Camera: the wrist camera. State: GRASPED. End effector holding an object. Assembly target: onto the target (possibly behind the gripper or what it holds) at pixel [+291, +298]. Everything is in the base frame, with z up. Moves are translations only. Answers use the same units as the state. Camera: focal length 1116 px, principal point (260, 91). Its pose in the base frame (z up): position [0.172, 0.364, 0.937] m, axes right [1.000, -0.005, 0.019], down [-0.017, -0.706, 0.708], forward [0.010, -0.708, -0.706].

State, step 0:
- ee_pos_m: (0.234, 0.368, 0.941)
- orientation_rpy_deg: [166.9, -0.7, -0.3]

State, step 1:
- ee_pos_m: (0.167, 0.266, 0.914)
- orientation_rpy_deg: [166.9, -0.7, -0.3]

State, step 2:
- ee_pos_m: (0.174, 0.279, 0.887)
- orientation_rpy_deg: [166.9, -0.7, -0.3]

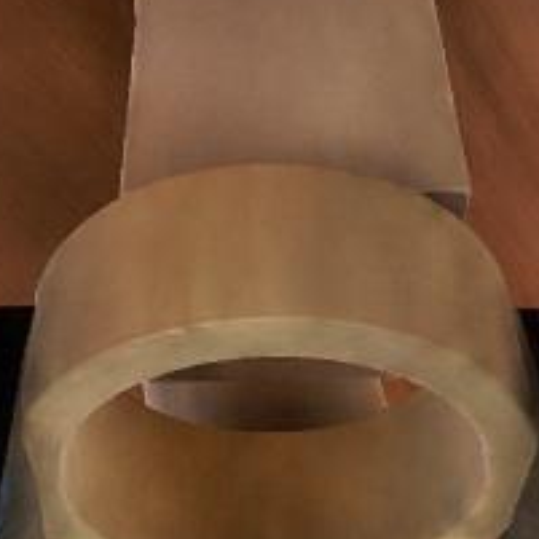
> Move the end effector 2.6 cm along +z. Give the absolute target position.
(0.174, 0.279, 0.913)

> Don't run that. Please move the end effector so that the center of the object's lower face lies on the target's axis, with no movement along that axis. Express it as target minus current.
(0.002, 0.000, 0.000)
